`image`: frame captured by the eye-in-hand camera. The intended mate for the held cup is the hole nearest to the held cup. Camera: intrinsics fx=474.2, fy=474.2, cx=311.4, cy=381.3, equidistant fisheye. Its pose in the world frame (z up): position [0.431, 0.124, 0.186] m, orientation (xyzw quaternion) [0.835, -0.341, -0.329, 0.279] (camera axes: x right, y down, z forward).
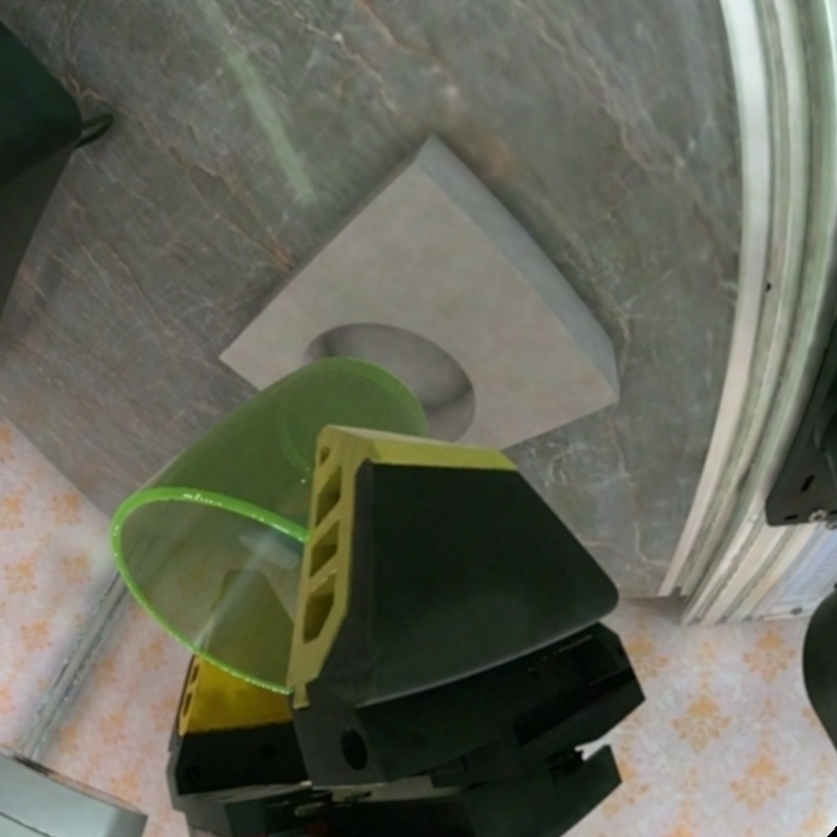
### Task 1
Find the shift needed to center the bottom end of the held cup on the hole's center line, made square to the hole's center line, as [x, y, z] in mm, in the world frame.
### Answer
[7.5, -5.0, 0.0]

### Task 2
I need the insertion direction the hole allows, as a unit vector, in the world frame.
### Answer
[0.00, 0.00, -1.00]

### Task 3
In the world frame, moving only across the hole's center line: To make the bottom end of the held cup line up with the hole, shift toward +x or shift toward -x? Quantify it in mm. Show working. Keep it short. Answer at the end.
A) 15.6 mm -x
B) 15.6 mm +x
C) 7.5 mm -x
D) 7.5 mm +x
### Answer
Move to the right ≈ 8.0 mm, along [0.47, -0.88, 0.00]
Move away from the viewer ≈ -4.3 mm, along [-0.88, -0.47, 0.00]
x: 8.0 × 0.47 + -4.3 × -0.88 = 7.5 mm
=> D

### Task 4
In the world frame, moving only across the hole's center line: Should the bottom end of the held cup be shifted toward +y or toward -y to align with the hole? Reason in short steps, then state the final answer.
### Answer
Move to the right ≈ 8.0 mm, along [0.47, -0.88, 0.00]
Move away from the viewer ≈ -4.3 mm, along [-0.88, -0.47, 0.00]
y: 8.0 × -0.88 + -4.3 × -0.47 = -5.0 mm
=> -y

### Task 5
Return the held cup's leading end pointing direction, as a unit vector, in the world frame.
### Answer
[-0.24, -0.18, -0.95]

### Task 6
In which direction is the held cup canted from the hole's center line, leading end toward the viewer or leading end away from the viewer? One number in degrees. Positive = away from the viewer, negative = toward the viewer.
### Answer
17

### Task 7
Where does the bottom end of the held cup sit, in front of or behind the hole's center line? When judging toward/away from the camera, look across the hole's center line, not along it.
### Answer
Behind

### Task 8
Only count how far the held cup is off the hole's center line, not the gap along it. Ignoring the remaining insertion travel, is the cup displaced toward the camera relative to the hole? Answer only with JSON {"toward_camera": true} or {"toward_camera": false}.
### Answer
{"toward_camera": false}
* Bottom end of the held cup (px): (350, 428)
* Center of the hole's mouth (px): (384, 396)
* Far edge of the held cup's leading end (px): (329, 481)
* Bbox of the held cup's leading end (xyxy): [278, 356, 428, 489]
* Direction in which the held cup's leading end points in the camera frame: [0.35, -0.45, 0.82]
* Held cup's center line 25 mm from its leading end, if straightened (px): (328, 480)
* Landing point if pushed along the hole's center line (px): (364, 395)
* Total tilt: 18°
